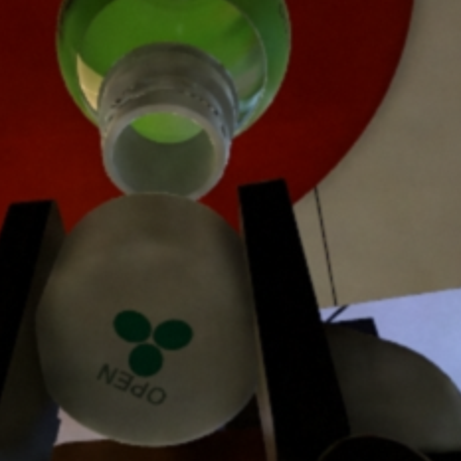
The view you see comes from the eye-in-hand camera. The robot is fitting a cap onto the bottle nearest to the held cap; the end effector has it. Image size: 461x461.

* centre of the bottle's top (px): (164, 158)
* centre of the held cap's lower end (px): (154, 280)
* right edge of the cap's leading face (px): (253, 288)
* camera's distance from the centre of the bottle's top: 11.8 cm
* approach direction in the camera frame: [0.06, -0.50, 0.86]
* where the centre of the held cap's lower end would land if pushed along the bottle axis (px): (163, 159)

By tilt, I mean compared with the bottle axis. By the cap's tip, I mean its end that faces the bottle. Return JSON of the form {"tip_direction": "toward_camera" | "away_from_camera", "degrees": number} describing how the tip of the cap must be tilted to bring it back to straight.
{"tip_direction": "toward_camera", "degrees": 14}
